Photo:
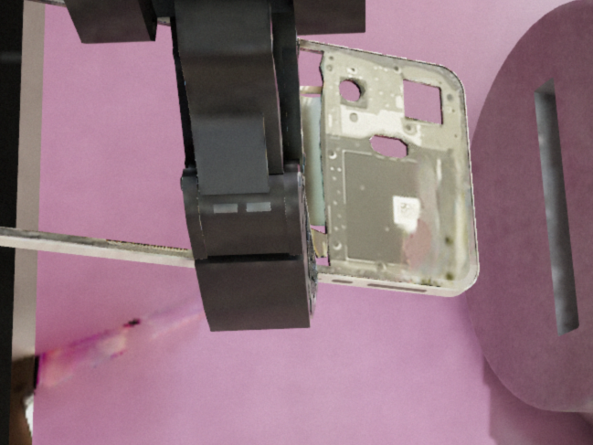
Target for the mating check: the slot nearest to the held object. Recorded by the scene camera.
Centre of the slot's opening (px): (555, 204)
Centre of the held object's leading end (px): (468, 180)
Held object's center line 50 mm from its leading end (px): (318, 158)
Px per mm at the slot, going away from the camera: 1.7
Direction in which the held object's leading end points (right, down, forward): [0.92, 0.12, 0.38]
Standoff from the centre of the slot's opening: 27 mm
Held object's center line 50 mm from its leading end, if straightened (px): (318, 164)
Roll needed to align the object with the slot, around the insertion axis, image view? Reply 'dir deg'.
cw 4
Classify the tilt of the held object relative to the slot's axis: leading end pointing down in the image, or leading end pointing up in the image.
Down
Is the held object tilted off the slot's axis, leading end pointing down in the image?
Yes
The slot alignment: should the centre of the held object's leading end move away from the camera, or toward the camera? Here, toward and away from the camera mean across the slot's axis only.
Toward
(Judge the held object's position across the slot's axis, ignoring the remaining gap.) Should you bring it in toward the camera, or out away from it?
In toward the camera
